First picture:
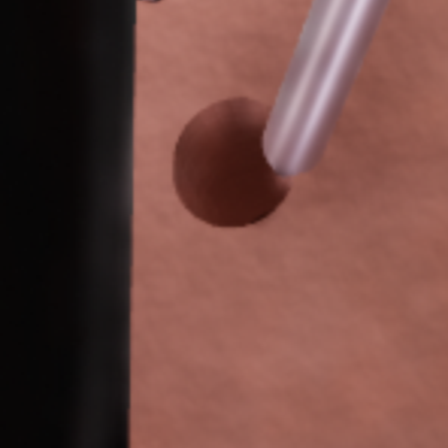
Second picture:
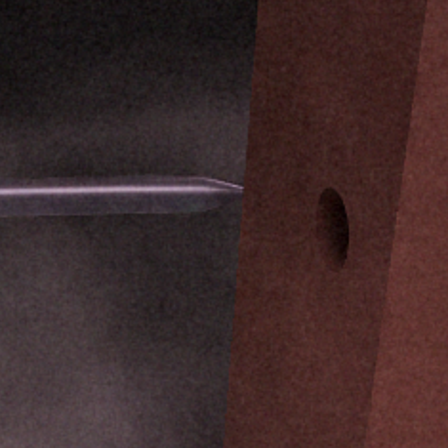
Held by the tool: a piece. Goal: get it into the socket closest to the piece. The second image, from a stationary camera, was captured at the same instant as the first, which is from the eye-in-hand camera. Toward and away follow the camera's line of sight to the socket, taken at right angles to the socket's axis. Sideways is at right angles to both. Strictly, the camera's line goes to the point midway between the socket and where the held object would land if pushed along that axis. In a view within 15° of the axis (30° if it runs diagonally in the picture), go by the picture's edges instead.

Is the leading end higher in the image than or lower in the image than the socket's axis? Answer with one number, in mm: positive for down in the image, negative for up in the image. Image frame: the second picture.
-5.5

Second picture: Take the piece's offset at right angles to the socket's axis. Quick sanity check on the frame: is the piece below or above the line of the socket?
Above

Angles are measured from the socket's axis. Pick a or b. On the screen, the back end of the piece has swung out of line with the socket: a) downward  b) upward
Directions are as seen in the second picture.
b

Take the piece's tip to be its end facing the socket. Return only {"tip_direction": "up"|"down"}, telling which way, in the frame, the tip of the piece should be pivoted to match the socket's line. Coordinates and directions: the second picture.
{"tip_direction": "up"}

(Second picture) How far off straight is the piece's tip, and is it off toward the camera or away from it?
16.5°, toward the camera

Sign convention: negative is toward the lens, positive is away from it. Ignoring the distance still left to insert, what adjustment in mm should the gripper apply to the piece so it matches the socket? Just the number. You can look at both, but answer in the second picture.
-2.7
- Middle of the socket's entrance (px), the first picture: (234, 161)
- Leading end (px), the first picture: (284, 167)
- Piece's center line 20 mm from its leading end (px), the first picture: (330, 48)
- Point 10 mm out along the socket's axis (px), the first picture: (212, 116)
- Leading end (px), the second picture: (242, 191)
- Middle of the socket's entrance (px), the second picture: (332, 230)
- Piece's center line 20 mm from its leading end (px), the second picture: (66, 198)
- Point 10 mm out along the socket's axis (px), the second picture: (245, 240)
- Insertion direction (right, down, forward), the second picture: [0.99, -0.12, 0.08]
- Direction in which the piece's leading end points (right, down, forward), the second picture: [0.98, -0.01, -0.20]
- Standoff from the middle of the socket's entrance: 8.9 mm
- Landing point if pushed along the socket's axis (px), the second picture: (318, 182)
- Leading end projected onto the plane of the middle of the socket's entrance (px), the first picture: (301, 206)
